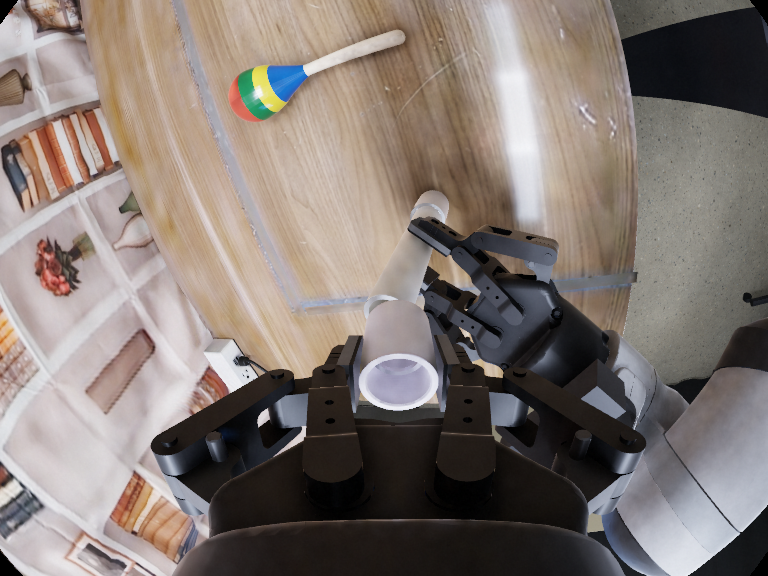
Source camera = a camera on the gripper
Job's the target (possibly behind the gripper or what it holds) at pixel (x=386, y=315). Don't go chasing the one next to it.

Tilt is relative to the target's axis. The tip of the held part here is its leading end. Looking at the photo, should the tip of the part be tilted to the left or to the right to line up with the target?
To the right.
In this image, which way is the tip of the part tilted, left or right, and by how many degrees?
Left, 12 degrees
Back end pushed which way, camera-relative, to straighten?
Away from the camera.
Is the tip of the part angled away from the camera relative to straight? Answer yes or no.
yes
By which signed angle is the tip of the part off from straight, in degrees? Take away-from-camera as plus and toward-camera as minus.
+12°
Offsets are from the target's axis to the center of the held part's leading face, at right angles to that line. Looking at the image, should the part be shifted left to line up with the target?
Yes
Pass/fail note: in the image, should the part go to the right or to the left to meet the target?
To the left
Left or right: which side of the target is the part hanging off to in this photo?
right
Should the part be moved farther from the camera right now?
Yes
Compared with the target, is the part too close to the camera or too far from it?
Too close
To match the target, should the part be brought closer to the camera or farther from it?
Farther
